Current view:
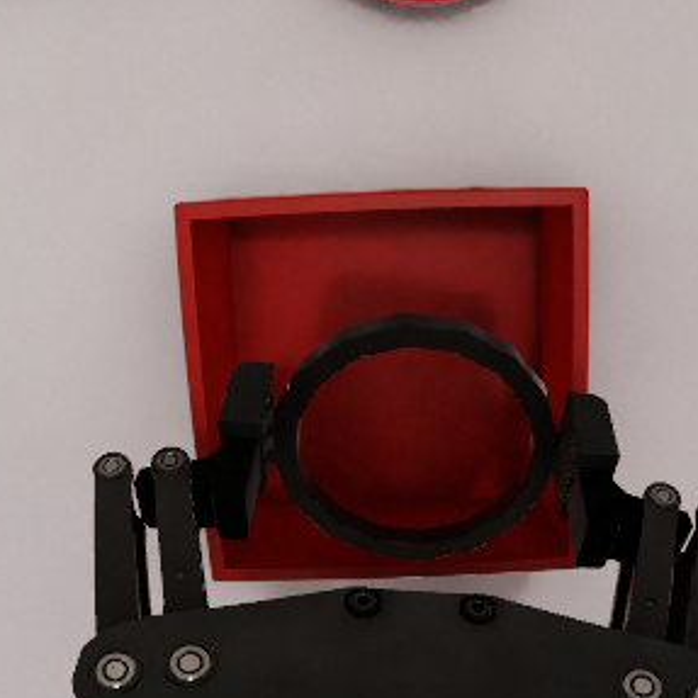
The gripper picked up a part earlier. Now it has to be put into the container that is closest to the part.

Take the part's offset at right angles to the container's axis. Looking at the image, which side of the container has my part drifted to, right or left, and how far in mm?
Right, 6 mm

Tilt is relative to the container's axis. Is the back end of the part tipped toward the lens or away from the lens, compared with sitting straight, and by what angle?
Away from the lens, 16°

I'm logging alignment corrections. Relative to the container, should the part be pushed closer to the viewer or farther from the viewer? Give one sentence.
It should be pushed closer to the viewer.

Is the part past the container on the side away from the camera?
Yes
